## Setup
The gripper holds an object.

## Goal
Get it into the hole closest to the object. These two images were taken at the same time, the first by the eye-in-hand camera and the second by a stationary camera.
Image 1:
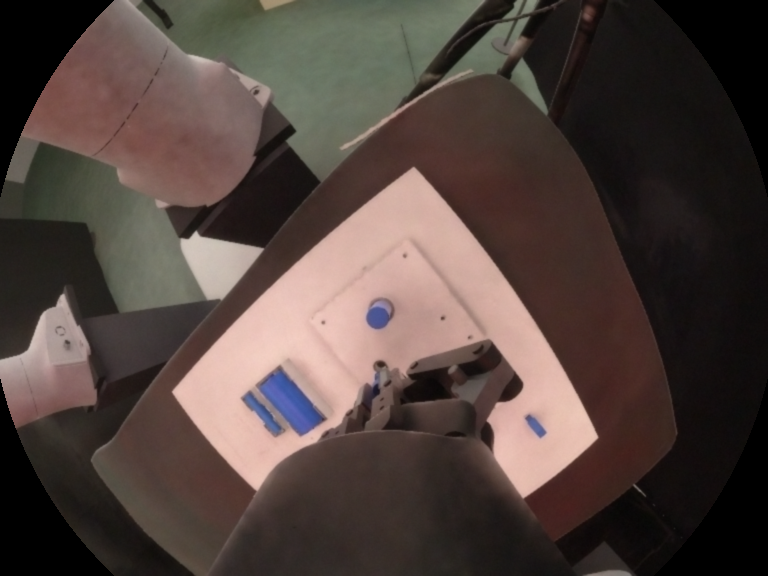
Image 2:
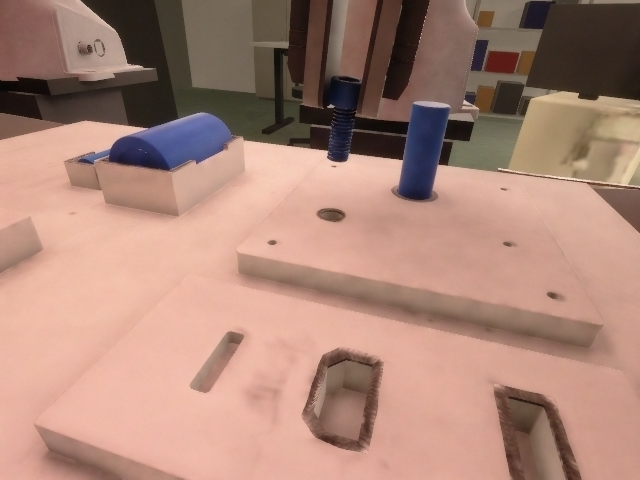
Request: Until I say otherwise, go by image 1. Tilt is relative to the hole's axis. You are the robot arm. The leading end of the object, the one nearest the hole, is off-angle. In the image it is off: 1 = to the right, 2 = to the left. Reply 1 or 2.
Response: 2
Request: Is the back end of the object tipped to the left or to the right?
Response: right
